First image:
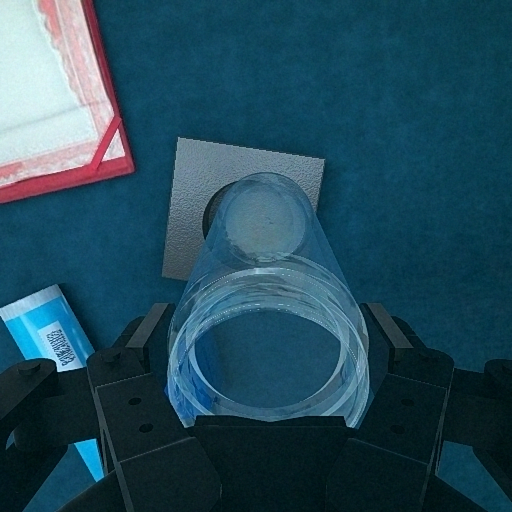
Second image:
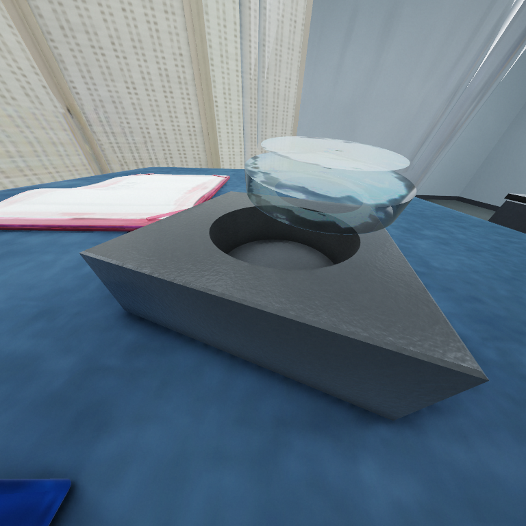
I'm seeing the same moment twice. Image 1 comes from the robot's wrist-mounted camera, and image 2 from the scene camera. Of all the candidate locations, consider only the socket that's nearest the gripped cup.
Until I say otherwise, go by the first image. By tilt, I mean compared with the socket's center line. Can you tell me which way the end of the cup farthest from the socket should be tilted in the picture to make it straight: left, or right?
Left
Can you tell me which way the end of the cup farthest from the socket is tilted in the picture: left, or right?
Right
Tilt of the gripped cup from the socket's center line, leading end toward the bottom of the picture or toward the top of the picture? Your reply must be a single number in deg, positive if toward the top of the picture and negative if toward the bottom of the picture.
+10
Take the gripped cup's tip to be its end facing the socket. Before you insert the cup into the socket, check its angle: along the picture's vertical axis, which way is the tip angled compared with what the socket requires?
Up
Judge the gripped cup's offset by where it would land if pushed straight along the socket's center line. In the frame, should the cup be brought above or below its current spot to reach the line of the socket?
Below
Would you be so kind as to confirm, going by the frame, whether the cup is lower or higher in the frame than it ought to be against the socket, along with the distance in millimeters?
Higher, 8 mm
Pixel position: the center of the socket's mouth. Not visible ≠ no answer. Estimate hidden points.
[247, 226]
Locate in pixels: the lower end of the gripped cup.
[265, 218]
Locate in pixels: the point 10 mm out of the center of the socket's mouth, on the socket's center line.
[246, 228]
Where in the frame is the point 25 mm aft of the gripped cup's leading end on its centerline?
[265, 228]
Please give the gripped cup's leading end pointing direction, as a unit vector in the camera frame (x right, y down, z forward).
[0.01, -0.35, 0.94]
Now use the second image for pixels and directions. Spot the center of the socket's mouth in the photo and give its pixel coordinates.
[282, 225]
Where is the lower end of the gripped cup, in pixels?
[316, 193]
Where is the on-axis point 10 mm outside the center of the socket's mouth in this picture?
[284, 205]
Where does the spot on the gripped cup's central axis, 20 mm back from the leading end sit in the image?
[332, 139]
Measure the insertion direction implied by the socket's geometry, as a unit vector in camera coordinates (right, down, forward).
[-0.02, 0.81, 0.59]
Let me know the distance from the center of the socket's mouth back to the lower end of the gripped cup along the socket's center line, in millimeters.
14
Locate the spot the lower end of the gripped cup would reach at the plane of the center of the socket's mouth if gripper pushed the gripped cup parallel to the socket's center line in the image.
[310, 222]
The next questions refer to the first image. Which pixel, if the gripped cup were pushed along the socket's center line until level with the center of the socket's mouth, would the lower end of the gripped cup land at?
[266, 216]
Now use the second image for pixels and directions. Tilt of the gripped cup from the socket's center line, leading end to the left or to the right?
Left
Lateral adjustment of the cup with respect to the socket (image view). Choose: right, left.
Left
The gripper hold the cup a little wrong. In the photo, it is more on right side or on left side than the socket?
Right side
